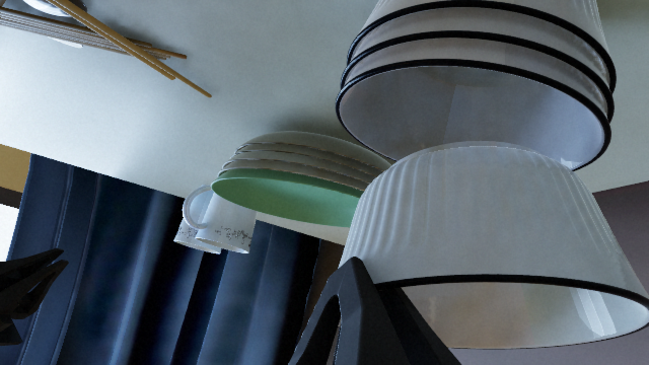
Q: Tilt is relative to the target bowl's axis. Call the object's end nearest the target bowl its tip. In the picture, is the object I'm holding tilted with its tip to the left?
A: Yes
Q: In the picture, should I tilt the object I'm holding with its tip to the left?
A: No
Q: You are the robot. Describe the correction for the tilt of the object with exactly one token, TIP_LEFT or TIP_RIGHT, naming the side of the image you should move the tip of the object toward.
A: TIP_RIGHT
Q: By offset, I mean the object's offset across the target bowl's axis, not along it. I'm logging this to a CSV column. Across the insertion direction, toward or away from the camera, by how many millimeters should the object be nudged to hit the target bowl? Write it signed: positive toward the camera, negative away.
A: 2.3
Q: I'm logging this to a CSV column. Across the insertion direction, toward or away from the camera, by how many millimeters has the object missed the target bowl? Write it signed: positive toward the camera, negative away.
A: -2.3
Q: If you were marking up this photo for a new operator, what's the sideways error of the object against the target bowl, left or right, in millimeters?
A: Right, 5.5 mm
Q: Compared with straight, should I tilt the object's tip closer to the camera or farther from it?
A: Closer to the camera.
